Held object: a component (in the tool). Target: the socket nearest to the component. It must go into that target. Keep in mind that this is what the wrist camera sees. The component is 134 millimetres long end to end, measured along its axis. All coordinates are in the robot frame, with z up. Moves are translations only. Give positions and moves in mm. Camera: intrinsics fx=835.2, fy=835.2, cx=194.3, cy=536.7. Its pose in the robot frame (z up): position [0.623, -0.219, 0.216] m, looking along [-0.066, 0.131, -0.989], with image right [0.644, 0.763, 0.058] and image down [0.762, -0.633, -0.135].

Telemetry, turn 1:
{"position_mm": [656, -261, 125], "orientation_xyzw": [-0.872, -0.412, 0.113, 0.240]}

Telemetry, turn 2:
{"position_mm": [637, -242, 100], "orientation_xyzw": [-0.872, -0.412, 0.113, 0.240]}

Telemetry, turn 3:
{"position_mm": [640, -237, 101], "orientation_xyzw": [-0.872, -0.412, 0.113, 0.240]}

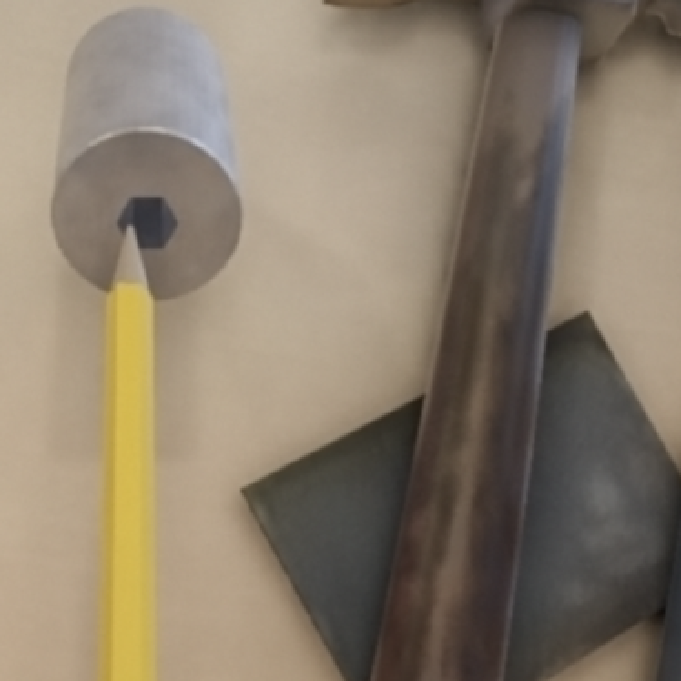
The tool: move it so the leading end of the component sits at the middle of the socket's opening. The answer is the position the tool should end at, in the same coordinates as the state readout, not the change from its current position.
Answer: [637, -230, 89]
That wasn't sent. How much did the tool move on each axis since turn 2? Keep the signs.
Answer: [3, 5, 1]
